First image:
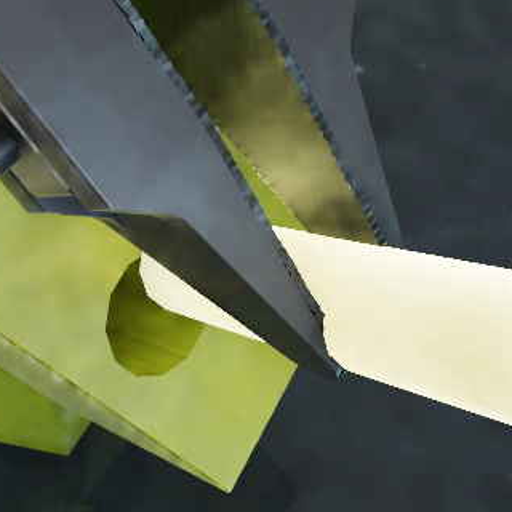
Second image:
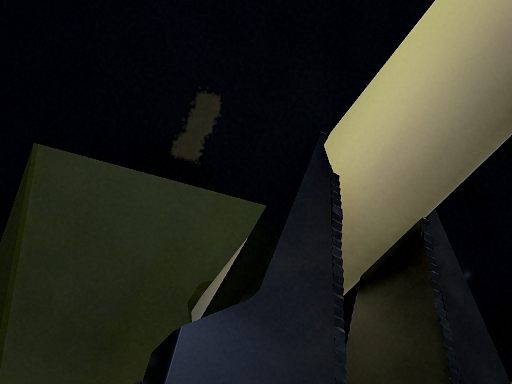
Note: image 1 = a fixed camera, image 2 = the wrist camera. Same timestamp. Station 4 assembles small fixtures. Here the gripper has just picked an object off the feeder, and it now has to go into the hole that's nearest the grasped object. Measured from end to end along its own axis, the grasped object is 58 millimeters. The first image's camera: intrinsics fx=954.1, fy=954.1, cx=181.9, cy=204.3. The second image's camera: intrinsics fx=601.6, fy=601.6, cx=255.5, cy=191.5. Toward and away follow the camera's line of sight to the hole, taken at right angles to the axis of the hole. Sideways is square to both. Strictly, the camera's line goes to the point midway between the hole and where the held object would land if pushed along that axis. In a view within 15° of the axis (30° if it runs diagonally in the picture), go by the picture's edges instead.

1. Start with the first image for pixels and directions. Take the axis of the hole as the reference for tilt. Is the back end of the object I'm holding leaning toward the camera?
Yes.
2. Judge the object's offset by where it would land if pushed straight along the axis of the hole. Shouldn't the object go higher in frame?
No
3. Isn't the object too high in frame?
Yes
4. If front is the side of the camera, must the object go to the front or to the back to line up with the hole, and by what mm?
To the back, 5.3 mm.
